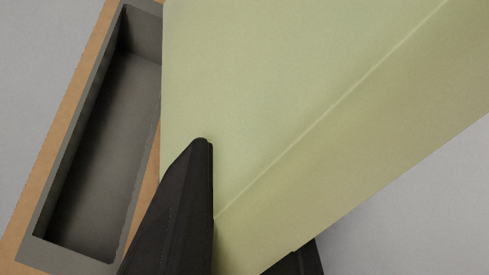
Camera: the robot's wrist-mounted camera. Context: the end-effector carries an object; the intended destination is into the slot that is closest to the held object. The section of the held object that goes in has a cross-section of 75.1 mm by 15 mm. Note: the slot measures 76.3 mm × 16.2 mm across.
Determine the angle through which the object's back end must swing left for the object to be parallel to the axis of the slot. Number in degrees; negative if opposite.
15
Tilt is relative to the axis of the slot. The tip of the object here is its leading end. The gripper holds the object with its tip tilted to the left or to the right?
The tip is tilted to the left.
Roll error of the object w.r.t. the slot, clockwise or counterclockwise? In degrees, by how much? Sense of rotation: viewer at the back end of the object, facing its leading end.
Counterclockwise, 10°
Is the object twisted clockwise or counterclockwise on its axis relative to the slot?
Counterclockwise
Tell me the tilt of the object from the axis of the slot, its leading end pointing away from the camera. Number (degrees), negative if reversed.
-4
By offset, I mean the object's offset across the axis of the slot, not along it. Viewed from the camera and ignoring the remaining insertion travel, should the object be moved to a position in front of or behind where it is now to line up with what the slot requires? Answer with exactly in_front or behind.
behind
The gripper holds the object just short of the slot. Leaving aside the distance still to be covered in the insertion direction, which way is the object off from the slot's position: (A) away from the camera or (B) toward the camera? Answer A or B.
B
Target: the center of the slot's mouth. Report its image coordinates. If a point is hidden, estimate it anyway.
[119, 110]
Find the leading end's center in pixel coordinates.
[190, 126]
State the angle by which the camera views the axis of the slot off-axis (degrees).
41°
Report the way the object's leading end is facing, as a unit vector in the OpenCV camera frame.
[-0.55, 0.56, 0.62]
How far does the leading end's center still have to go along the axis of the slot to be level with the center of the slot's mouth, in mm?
11 mm
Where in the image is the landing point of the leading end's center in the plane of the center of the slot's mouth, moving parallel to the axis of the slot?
[179, 156]
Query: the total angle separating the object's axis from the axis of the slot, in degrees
16°
